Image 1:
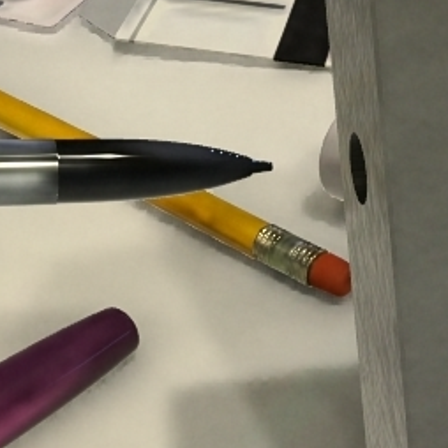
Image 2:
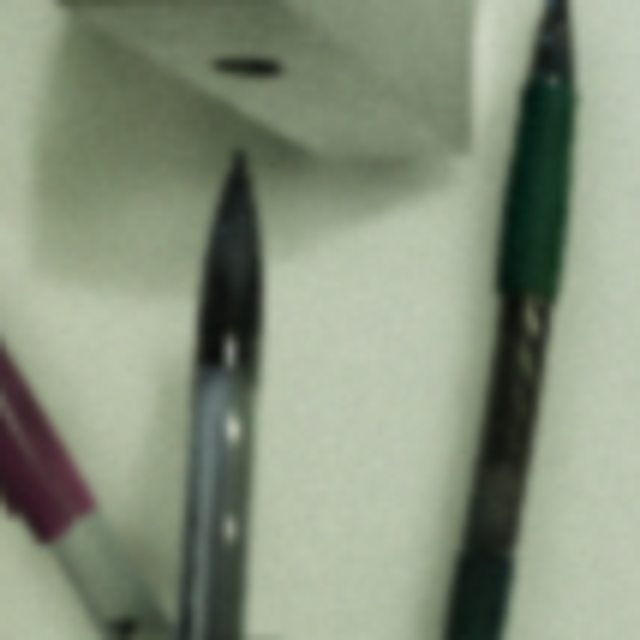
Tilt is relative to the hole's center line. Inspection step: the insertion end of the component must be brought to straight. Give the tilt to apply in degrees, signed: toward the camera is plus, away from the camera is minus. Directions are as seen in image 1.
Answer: 5°
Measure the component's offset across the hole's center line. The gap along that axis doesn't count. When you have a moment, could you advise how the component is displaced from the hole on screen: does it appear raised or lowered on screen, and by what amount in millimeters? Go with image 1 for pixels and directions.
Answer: Raised, 1.8 mm
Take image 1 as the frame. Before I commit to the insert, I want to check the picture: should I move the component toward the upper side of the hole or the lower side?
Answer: Move it toward the lower side in the picture.
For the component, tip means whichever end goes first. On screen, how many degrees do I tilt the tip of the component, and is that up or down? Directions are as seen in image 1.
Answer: 6°, up
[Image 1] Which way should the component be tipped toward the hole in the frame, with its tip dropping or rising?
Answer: rising
